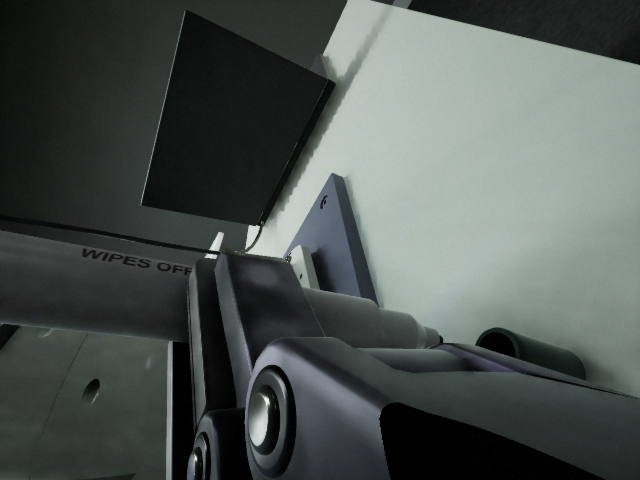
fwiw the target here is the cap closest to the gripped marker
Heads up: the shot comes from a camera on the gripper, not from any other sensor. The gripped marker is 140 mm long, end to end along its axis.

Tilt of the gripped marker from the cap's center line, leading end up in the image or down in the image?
up
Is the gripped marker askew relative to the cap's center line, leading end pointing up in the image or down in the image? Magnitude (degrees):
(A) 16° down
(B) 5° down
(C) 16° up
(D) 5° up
D
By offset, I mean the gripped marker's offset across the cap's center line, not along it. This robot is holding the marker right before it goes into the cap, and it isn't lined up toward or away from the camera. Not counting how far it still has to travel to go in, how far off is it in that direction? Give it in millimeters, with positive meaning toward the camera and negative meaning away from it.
-6.7 mm
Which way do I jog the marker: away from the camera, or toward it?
toward
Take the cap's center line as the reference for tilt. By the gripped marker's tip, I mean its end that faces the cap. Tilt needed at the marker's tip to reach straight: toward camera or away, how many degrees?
Toward, 3°
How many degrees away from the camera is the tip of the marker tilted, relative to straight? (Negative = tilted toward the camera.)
3°
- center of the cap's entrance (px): (495, 354)
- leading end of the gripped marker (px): (441, 340)
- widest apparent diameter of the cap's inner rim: 45 px
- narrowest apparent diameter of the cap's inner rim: 38 px
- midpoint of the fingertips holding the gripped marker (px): (227, 302)
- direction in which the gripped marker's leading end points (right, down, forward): [0.89, 0.23, 0.40]
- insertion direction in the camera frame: [0.89, 0.31, 0.33]
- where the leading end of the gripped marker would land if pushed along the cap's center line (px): (478, 350)
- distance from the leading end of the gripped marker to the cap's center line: 6.7 mm
